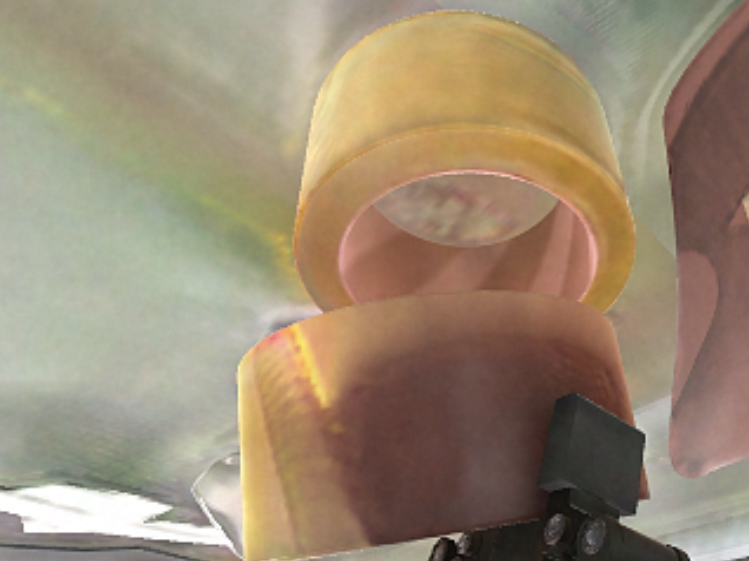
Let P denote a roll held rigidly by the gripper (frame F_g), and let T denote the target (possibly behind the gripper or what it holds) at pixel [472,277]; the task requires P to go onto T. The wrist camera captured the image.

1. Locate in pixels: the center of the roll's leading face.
x=439, y=367
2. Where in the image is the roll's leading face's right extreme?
x=608, y=346
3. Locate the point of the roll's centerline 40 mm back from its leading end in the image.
x=457, y=512
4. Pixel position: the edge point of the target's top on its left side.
x=298, y=279
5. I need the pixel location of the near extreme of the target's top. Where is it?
x=472, y=124
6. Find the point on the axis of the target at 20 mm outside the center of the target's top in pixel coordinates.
x=474, y=327
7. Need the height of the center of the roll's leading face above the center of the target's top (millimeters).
37.0 mm
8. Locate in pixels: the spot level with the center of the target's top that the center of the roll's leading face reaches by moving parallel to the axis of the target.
x=437, y=268
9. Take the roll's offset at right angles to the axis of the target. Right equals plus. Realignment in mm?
10.9 mm
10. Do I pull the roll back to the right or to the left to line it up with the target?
right
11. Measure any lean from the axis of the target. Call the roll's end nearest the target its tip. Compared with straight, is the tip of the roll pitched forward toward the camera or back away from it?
The tip is pitched forward toward the camera.
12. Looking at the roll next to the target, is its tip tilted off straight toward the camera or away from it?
Its tip is tilted off toward the camera.
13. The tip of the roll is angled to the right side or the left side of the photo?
It is angled to the left side.
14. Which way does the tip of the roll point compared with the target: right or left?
Left
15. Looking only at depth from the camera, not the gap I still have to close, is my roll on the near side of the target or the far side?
It's on the near side.
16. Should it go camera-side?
No.
